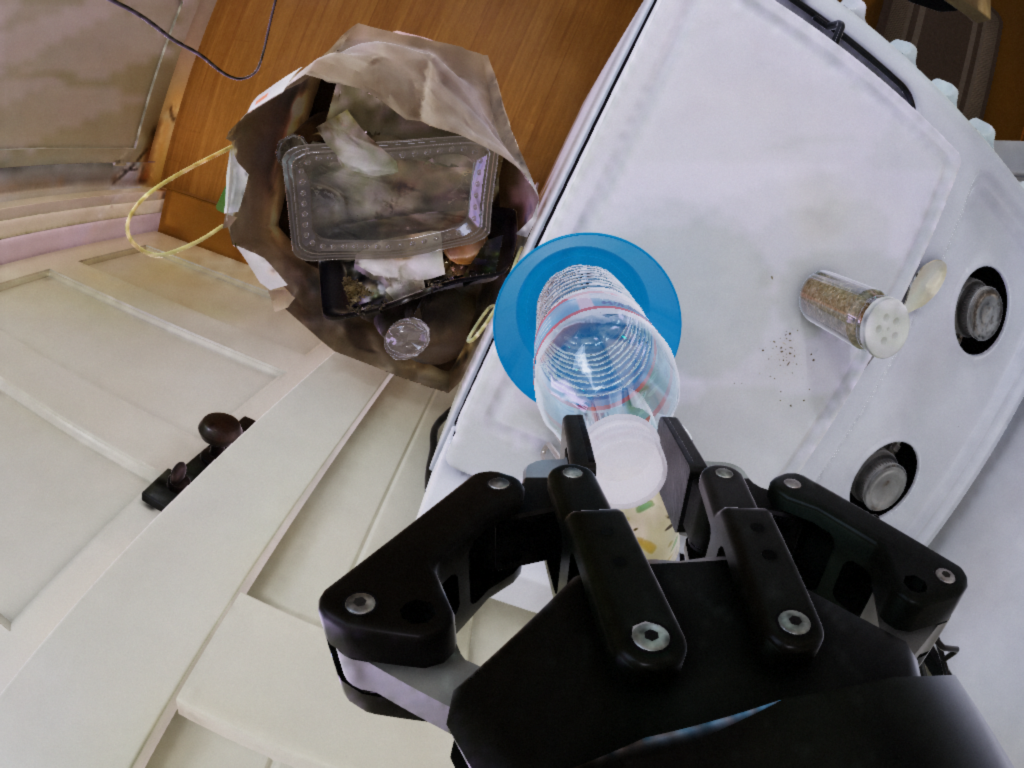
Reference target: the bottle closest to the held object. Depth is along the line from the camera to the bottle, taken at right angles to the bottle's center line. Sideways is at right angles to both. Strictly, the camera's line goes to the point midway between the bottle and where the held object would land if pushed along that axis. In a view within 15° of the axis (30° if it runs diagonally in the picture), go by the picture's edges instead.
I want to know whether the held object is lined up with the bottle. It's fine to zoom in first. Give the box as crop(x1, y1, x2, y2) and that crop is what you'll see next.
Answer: crop(540, 390, 680, 530)
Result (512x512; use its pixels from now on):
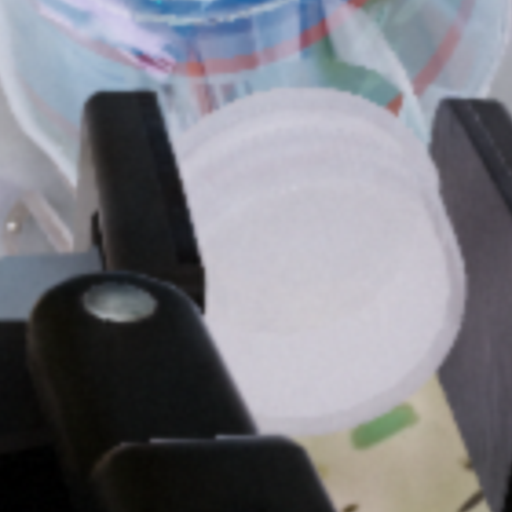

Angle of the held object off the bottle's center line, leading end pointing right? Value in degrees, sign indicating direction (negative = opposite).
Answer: 0.7
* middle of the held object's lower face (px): [289, 225]
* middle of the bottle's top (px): [309, 177]
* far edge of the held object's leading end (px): [328, 346]
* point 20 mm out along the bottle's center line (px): [346, 285]
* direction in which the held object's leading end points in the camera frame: [0.04, -0.40, 0.92]
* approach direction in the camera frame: [0.04, -0.36, 0.93]
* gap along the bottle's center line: 7 mm
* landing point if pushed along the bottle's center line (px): [278, 190]
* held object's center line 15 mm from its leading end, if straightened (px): [315, 311]
